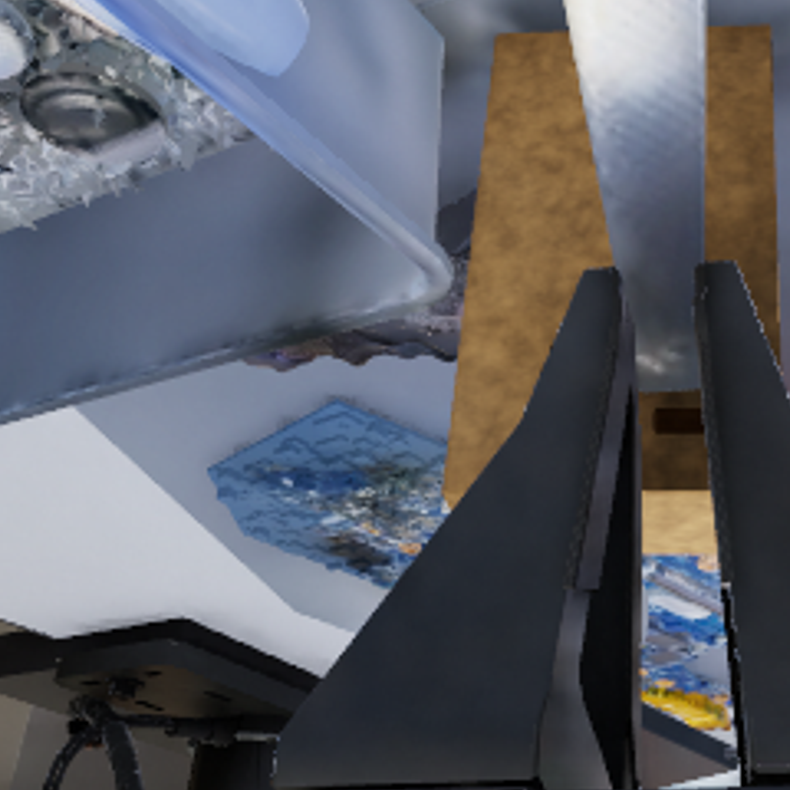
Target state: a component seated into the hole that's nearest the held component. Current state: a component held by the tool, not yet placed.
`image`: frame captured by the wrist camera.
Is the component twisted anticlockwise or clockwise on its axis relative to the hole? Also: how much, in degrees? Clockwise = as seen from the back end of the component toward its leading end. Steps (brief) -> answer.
Across its leading end, its midline runs from x=637, y=389 to x=706, y=385
Matched to the hole, that would run from x=637, y=387 to x=706, y=387
So it's rolled about 4° anticlockwise
So: Anticlockwise, 4 deg
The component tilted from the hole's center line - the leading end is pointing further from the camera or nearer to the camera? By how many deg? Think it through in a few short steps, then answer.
Leading end at x=671, y=387
50 mm back along its center line: x=649, y=119
If it were straight, that would be at x=649, y=156
The difference has a component of 37.9 px further from the camera
At about 7.24 px/mm, that's 37.9 / 7.24 = 5.2 mm
Its back end leans asin(5.2 / 50) = 6° that way, so its leading end points nearer to the camera
So: Nearer, 6 deg
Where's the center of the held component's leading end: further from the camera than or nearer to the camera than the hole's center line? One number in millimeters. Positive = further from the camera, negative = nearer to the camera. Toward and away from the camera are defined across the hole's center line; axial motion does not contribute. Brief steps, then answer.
Leading end at x=671, y=387, hole at x=695, y=420
Gap along the axis ≈ 13.7 mm
Pushed straight in, it lands at x=676, y=432
Its miss has a component of 10.6 px nearer to the camera
Scale that way ≈ 6.03 px/mm
Offset = 10.6 / 6.03 = 1.8 mm
So: -1.8
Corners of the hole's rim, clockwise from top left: x=653, y=408, x=737, y=407, x=738, y=433, x=652, y=433
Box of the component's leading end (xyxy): [637, 379, 706, 395]
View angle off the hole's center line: 28 deg
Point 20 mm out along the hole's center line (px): x=690, y=351
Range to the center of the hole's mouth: 19.5 cm
